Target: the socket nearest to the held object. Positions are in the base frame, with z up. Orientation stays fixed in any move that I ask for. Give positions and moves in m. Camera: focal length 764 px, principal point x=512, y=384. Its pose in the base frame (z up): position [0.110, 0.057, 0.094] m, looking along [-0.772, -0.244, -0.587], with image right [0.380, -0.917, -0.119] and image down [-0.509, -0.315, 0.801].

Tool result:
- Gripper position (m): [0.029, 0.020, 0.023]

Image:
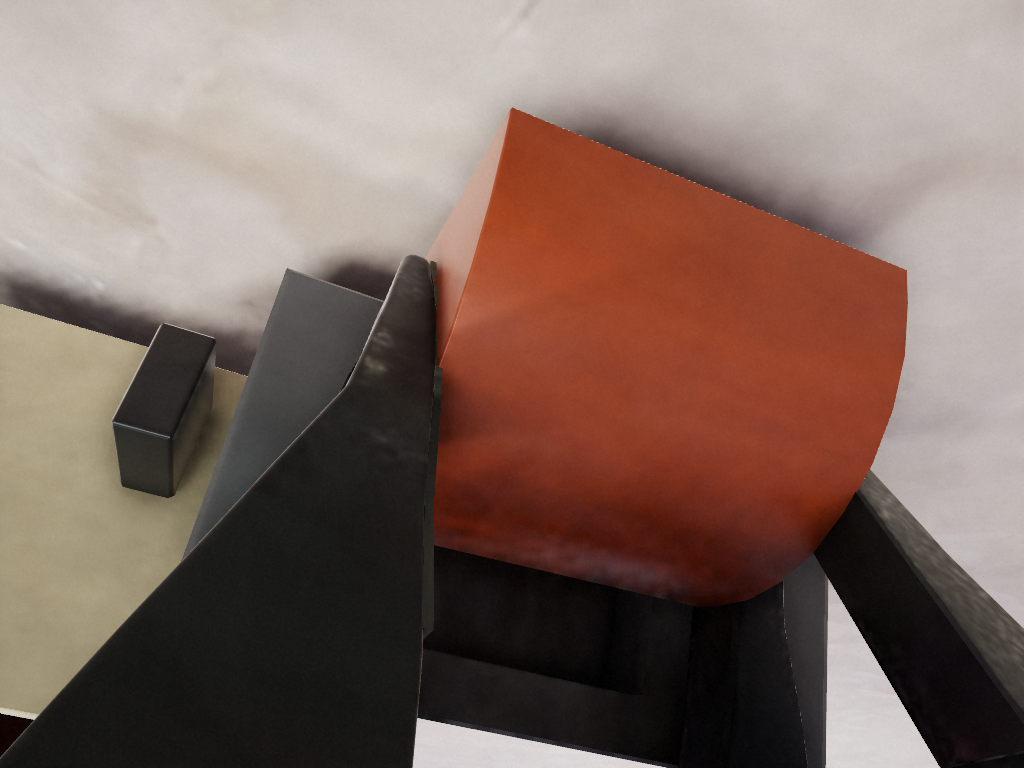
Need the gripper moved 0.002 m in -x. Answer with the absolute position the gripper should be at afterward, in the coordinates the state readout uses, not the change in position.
[0.027, 0.020, 0.023]
